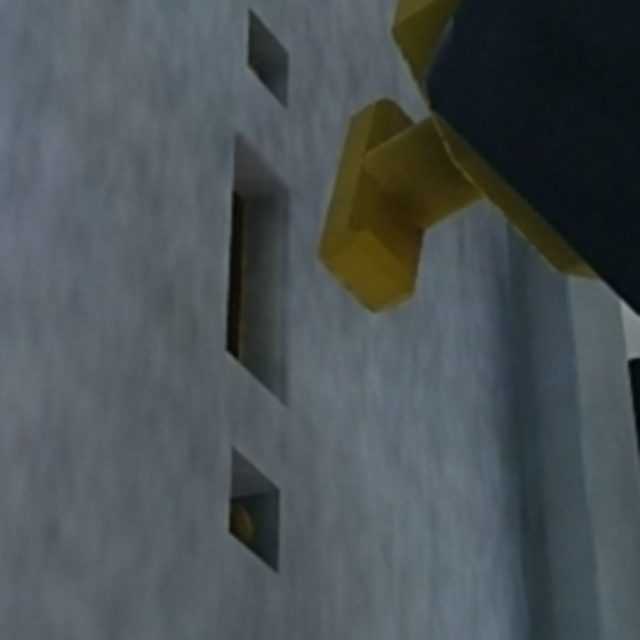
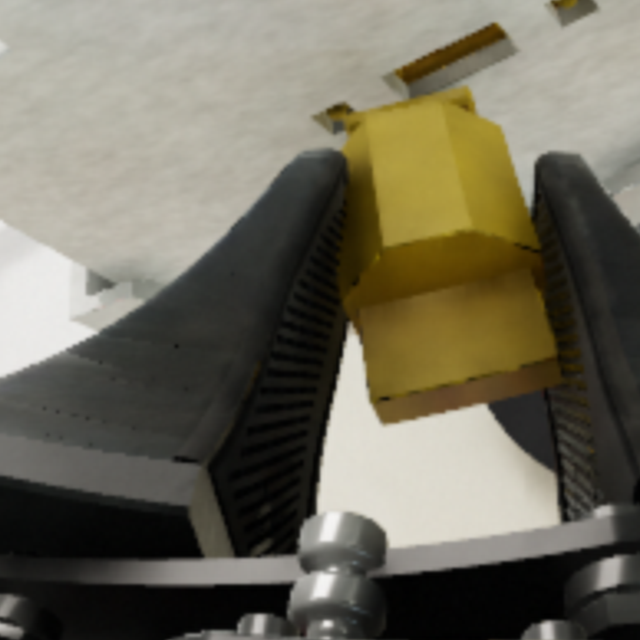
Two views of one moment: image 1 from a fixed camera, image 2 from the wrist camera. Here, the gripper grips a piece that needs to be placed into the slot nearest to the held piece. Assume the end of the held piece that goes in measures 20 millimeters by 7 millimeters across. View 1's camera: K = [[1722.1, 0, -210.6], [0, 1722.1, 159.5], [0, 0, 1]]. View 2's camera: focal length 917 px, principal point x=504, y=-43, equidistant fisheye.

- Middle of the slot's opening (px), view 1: x=262, y=263
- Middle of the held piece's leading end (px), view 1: x=356, y=215
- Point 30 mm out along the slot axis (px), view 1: x=632, y=158
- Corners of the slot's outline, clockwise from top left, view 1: x=239, y=134, x=290, y=190, x=286, y=399, x=230, y=345
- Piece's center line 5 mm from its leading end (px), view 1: x=412, y=182
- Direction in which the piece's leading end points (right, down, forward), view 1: [-0.60, 0.49, 0.63]
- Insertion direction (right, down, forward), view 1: [-0.73, 0.29, 0.61]
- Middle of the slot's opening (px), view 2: x=450, y=65
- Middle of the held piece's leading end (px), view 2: x=410, y=113
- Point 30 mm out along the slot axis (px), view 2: x=481, y=216
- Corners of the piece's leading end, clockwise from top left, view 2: x=342, y=111, x=468, y=80, x=476, y=114, x=353, y=144
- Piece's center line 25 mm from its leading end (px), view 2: x=432, y=227
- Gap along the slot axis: 12.7 mm
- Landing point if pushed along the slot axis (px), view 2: x=400, y=52
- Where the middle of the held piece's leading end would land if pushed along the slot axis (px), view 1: x=207, y=258
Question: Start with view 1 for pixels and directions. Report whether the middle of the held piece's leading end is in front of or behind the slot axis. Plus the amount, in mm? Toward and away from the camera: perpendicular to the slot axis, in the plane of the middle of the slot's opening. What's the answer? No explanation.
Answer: In front, 9.5 mm
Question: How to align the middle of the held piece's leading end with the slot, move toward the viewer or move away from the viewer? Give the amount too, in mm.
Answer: Away, 9.5 mm
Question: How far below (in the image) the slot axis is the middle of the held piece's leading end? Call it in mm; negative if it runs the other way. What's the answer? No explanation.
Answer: -1.6
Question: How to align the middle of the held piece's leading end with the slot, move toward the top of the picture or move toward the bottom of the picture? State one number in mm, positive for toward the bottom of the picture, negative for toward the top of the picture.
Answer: 1.6
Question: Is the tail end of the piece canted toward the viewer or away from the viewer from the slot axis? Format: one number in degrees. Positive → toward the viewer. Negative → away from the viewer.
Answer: 5
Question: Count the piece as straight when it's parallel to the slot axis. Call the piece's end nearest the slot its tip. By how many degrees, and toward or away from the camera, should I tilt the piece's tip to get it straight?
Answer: 5 degrees, toward the camera.
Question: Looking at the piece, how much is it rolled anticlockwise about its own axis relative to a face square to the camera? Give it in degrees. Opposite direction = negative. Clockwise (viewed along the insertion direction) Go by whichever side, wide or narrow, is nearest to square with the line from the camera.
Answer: 23
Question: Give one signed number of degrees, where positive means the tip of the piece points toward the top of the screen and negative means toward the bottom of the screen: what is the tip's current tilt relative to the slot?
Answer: -13
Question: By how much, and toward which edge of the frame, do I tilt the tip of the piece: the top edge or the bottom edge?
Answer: 13° toward the top edge
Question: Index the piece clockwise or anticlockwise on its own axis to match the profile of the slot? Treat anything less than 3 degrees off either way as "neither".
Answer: Anticlockwise
